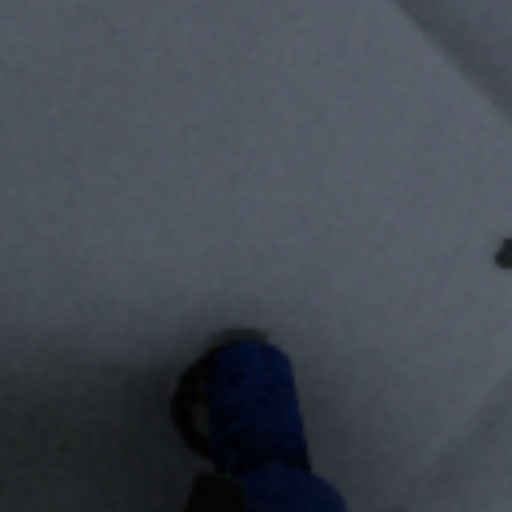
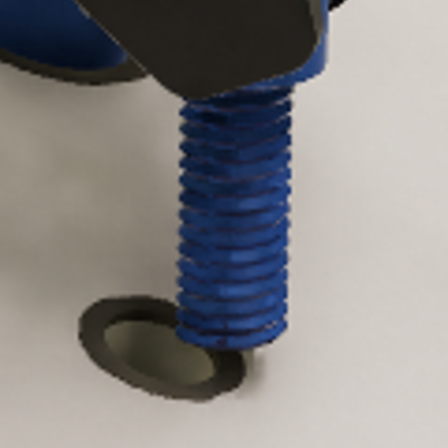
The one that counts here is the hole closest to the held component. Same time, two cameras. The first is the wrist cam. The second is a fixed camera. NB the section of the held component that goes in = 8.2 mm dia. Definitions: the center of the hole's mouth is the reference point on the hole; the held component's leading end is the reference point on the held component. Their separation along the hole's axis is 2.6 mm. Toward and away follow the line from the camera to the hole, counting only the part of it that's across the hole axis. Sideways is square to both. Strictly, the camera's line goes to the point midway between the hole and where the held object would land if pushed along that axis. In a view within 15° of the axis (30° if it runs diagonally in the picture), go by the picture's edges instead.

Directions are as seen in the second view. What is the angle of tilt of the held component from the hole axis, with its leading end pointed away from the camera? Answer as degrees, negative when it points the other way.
-9

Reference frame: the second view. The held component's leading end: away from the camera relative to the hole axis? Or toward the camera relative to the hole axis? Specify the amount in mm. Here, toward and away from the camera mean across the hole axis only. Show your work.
The second view: leading end at [231, 332], hole at [161, 346]
The first view: leading end at [247, 371], hole at [234, 404]
Let g be the gap along the axis, d the offset away from the second view's camera, and s the offset to the right in the second view
s ≈ 4.4 mm
In the second view it looks 2.8 mm out along the axis: 0.85 g + 0.52 d - 0.01 s = 2.8
In the first view it looks -1.6 mm out along the axis: 0.52 g - 0.69 d - 0.5 s = -1.6
Solving: g = 2.7 mm, d = 1.1 mm
Answer: 1.1 mm away
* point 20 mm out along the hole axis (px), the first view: [314, 496]
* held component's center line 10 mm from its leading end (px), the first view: [258, 441]
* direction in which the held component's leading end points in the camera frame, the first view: [-0.17, -0.42, 0.89]
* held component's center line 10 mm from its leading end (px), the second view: [234, 201]
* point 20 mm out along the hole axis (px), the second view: [250, 116]
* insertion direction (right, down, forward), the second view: [-0.34, 0.88, 0.32]
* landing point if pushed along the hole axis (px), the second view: [219, 361]
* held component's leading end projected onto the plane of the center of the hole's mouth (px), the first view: [238, 361]
